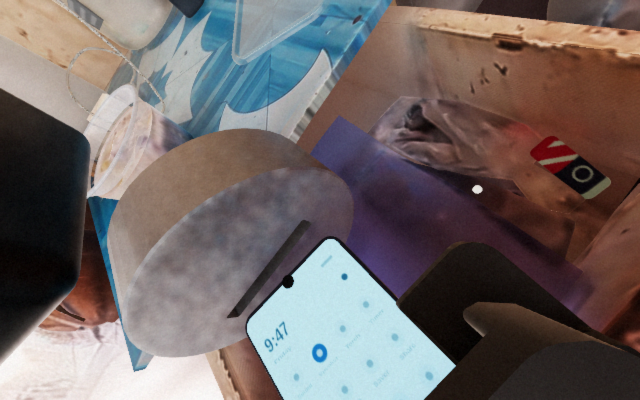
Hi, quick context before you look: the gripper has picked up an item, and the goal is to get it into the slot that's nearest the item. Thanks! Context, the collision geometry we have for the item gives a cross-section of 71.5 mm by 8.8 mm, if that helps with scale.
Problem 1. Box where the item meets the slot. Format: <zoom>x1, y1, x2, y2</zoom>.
<zoom>130, 60, 470, 400</zoom>
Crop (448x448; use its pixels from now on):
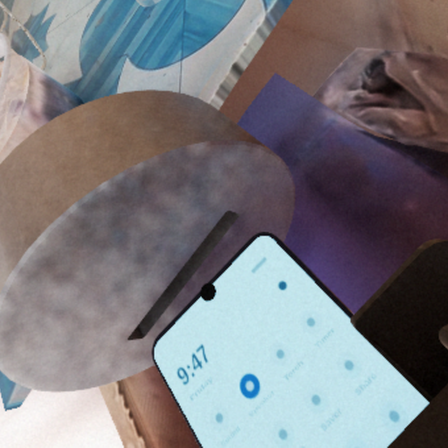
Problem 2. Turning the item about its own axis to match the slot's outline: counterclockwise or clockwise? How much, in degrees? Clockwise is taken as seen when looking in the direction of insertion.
counterclockwise, 8 deg
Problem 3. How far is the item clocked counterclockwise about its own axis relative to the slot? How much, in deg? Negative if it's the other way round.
-8
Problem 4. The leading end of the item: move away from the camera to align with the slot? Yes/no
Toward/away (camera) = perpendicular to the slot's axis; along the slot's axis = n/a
no
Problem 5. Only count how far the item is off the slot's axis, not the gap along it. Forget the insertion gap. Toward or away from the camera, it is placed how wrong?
Too far away from the camera
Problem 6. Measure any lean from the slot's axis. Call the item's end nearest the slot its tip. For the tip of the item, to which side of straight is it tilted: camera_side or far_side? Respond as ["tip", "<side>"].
["tip", "camera_side"]
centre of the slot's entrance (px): (183,277)
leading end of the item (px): (208,286)
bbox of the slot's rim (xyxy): [125, 209, 240, 340]
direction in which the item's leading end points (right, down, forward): [-0.62, -0.59, 0.51]
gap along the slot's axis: 9.9 mm
